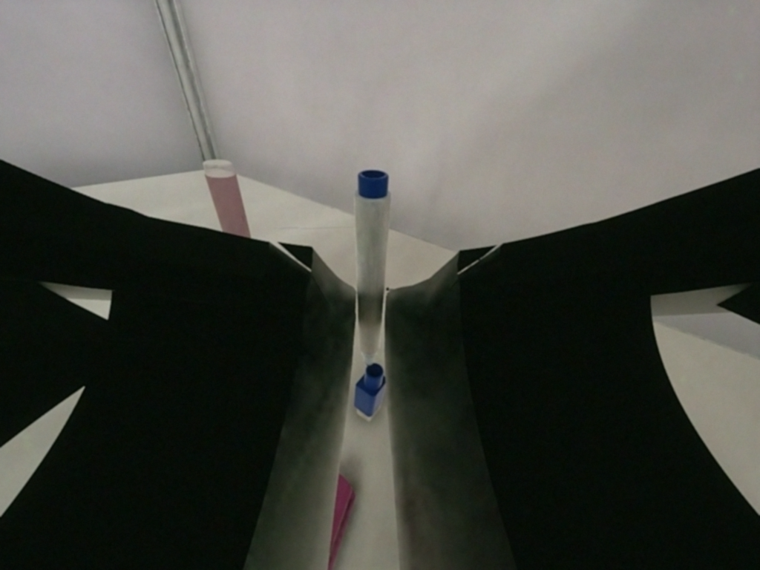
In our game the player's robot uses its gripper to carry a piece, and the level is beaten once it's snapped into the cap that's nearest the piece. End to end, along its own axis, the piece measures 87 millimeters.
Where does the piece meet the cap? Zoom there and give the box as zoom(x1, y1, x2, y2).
zoom(320, 320, 420, 420)
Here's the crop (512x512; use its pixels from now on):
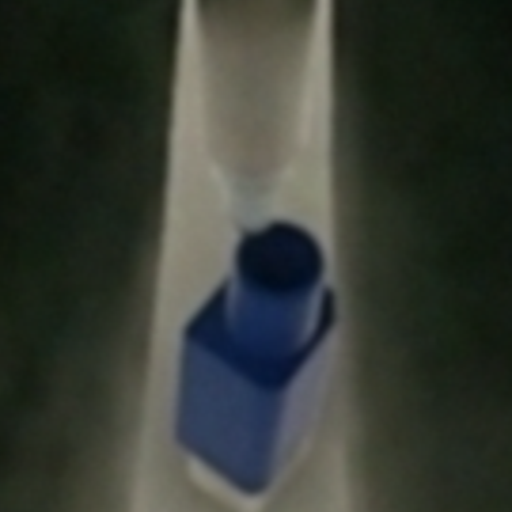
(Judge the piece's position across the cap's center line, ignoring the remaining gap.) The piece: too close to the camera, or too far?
Too close
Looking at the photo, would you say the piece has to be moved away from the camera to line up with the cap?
Yes
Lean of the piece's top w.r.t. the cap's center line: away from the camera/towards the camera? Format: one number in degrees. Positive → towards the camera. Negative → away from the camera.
5
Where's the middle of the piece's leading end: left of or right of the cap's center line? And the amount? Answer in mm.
Left, 3.1 mm
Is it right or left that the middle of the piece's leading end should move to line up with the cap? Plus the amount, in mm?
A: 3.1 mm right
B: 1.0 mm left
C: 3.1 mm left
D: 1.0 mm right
A
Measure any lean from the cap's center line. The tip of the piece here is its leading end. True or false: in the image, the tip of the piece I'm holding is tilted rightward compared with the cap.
True
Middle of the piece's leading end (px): [250, 227]
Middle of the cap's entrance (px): [279, 258]
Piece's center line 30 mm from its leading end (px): [255, 23]
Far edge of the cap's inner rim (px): [284, 225]
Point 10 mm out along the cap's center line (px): [289, 195]
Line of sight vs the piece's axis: 30°
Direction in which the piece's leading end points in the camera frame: [-0.04, 0.74, 0.67]
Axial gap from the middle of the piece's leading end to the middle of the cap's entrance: 5.2 mm
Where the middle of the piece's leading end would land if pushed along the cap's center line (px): [246, 259]
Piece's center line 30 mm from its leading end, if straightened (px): [280, 2]
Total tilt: 6°
